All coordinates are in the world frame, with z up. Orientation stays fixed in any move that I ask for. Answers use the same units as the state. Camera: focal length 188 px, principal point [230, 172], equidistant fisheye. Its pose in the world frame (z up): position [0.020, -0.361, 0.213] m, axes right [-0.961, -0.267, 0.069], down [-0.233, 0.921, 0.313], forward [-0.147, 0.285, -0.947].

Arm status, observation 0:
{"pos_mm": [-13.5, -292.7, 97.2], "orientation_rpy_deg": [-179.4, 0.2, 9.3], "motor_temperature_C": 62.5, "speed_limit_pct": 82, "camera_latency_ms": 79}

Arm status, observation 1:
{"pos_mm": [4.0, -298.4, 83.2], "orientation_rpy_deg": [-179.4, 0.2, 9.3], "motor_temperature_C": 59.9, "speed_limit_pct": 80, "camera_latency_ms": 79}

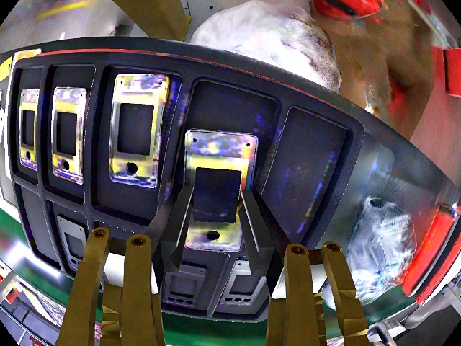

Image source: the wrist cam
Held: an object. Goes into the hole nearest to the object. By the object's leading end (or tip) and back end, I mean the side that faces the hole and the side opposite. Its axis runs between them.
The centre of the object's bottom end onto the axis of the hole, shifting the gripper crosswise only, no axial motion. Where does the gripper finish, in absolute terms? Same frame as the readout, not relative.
[7.2, -312.2, 83.2]
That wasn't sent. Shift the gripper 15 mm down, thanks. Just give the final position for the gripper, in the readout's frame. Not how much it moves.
[4.0, -298.4, 68.2]
